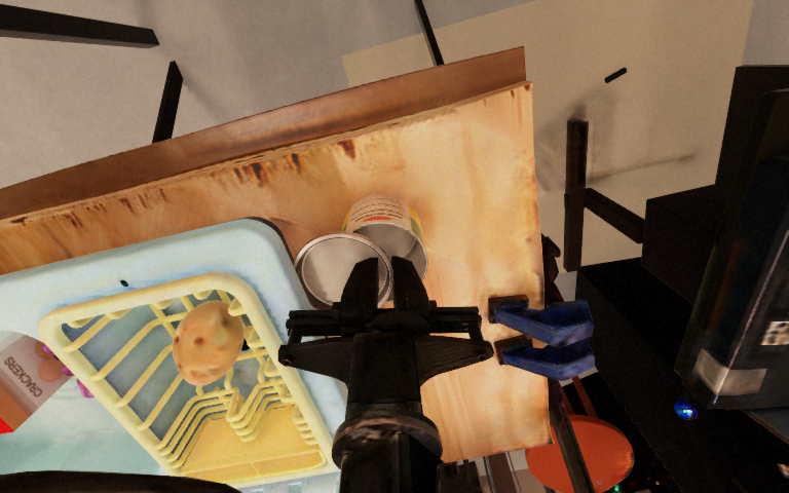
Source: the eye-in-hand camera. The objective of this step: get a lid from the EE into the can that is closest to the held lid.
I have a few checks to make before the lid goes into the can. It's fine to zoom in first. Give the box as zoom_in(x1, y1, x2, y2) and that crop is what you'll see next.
zoom_in(200, 110, 480, 390)
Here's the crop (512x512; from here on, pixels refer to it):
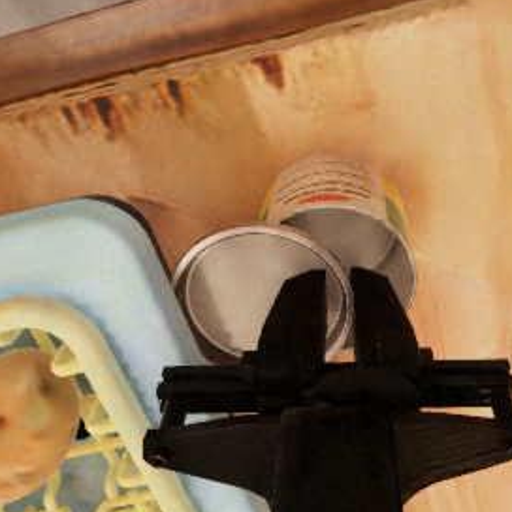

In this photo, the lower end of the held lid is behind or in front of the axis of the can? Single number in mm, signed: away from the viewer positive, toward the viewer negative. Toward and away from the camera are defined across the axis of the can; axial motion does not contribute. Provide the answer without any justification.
5.6

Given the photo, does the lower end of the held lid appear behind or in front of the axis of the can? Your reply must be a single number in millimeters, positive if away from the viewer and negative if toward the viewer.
5.6

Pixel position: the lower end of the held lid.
(264, 295)

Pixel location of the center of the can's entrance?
(331, 282)

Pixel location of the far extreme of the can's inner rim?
(322, 349)

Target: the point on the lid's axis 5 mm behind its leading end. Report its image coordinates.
(263, 303)

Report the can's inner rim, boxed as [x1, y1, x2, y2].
[249, 207, 413, 349]

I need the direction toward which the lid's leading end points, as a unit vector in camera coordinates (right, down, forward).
[-0.02, -0.44, 0.90]

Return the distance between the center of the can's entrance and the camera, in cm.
22.4 cm

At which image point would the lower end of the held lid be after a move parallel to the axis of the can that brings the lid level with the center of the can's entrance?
(266, 289)
